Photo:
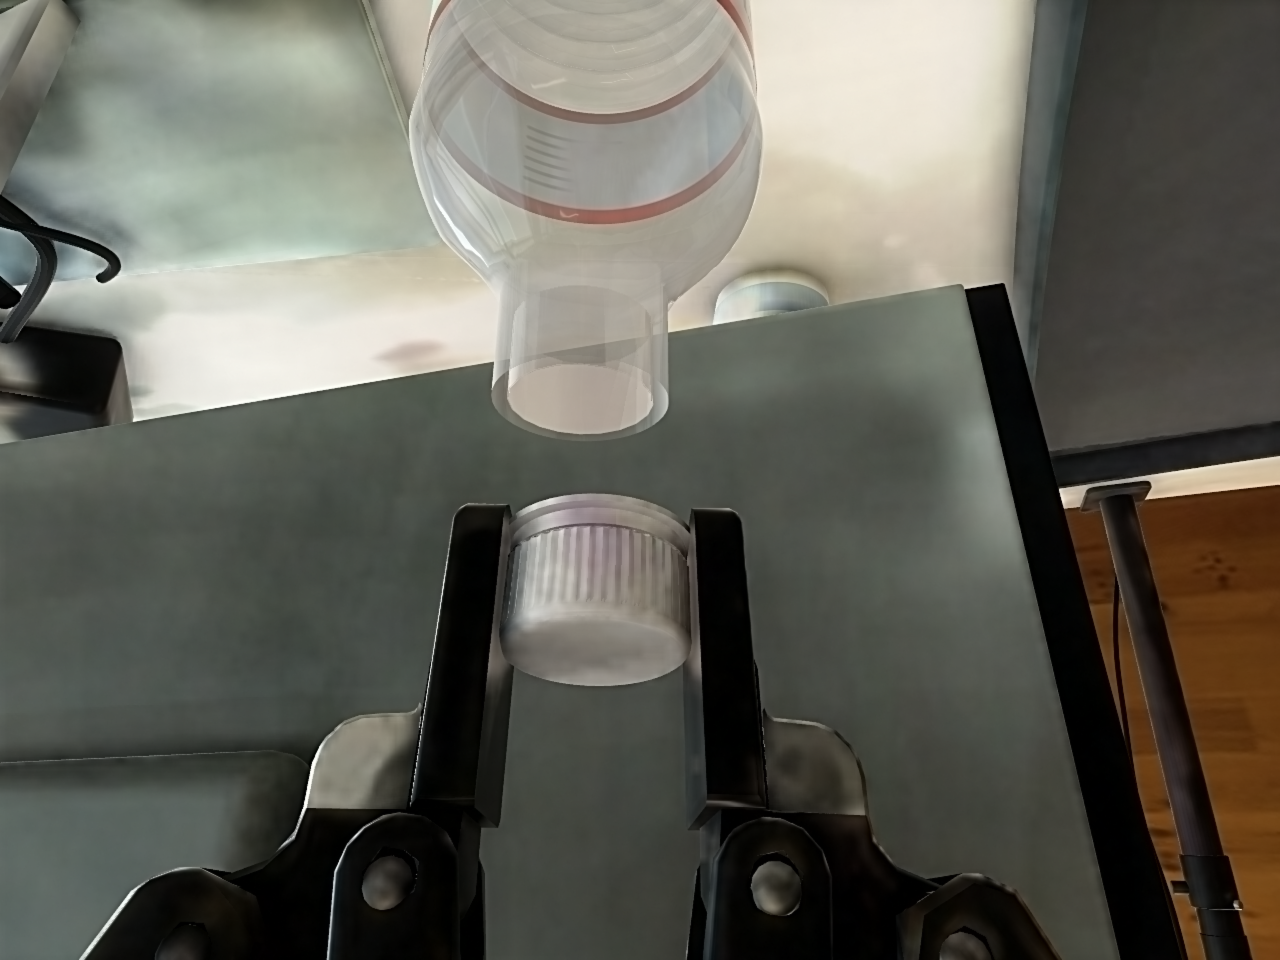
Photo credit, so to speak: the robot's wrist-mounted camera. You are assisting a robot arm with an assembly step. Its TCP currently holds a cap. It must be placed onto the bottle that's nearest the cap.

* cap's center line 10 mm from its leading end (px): (595, 608)
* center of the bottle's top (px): (580, 402)
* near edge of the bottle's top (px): (580, 363)
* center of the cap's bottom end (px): (598, 543)
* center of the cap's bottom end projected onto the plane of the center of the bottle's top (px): (601, 401)
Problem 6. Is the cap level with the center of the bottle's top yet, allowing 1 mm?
no
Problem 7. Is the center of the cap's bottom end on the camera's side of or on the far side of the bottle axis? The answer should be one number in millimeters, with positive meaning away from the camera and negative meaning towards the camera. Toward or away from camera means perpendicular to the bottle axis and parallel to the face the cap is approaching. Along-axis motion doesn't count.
-0.4
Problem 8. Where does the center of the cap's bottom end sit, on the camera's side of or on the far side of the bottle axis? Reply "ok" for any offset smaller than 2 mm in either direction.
ok
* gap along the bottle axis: 22.7 mm
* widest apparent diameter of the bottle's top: 146 px
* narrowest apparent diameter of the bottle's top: 70 px
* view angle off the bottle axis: 61 degrees
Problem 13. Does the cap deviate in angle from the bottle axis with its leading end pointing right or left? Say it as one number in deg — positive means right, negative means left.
1
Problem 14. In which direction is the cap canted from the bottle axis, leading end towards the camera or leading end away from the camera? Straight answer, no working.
away
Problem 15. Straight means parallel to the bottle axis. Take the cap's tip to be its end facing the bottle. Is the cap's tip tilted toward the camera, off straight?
No.
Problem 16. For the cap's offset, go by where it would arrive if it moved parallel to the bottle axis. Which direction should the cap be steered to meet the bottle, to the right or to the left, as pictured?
It should be steered to the left.
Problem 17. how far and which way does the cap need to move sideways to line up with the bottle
3.2 mm left
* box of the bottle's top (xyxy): [507, 364, 653, 434]
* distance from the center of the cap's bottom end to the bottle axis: 3.2 mm
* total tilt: 11 degrees
